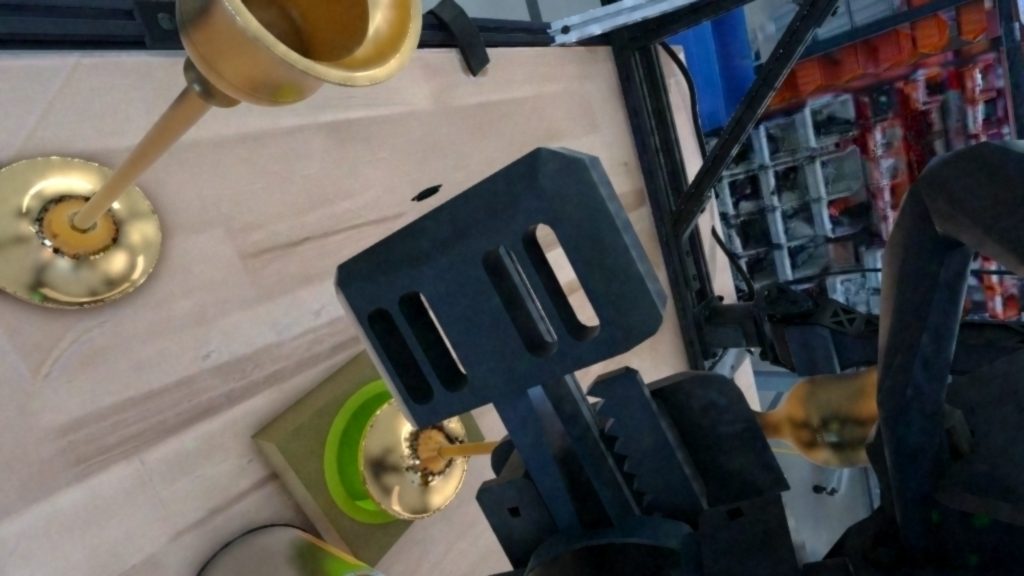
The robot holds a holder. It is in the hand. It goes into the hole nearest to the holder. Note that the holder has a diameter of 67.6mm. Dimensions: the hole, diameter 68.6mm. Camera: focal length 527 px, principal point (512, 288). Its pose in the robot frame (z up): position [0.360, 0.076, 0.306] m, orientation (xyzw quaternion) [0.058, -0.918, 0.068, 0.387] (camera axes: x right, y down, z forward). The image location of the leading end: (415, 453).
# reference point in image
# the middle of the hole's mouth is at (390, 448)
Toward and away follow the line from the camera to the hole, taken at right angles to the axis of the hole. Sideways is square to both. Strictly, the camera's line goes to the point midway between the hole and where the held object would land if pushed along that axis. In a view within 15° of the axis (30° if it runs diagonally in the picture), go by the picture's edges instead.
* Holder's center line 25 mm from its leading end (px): (438, 452)
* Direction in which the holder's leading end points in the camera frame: [-0.63, 0.27, 0.73]
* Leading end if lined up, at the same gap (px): (412, 453)
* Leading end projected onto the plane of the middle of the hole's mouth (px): (392, 448)
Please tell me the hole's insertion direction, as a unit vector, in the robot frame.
[0.00, 0.00, -1.00]
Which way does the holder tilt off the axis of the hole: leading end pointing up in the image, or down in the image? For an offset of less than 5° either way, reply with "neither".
Down
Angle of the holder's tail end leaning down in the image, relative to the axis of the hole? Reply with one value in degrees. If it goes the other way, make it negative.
-8
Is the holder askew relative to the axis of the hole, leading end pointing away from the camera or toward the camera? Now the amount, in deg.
9° away
